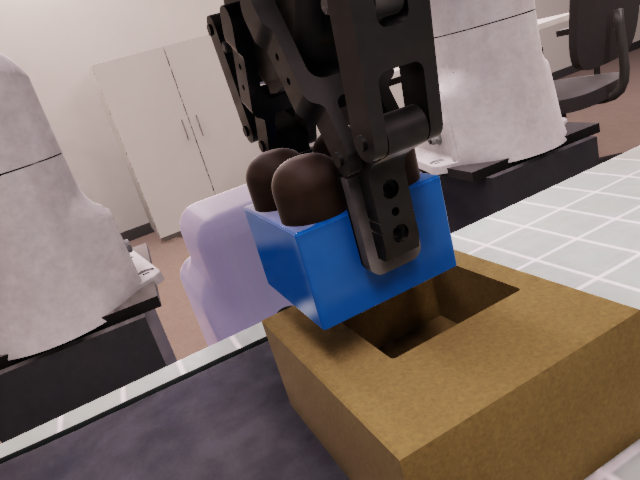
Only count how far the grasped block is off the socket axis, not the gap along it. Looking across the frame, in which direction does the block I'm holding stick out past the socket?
To the left.
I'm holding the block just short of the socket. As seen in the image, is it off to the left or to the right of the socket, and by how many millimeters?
To the left, 21.3 mm
